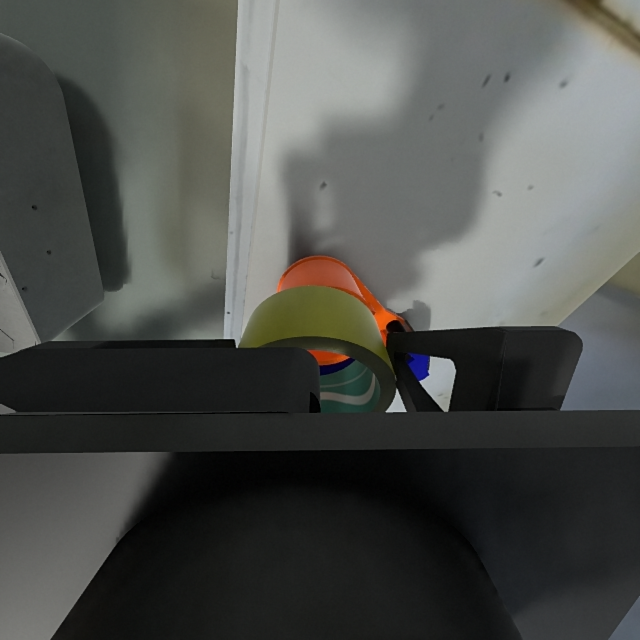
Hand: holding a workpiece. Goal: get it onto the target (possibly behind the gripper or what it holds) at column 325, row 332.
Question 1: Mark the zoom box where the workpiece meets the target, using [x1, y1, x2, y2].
[190, 220, 400, 430]
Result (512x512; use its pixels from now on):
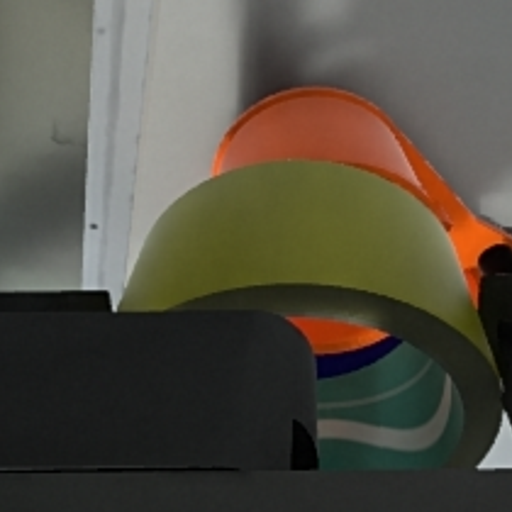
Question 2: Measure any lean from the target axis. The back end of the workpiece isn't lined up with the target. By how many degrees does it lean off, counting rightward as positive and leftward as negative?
-5°
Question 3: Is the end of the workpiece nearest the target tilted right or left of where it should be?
right
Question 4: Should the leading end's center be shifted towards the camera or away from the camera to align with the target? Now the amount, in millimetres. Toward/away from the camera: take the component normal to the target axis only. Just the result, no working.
1.7 mm towards
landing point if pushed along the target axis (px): (297, 283)
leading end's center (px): (299, 298)
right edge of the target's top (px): (448, 254)
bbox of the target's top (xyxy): [208, 166, 447, 355]
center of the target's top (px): (329, 273)
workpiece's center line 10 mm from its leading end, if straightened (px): (302, 322)
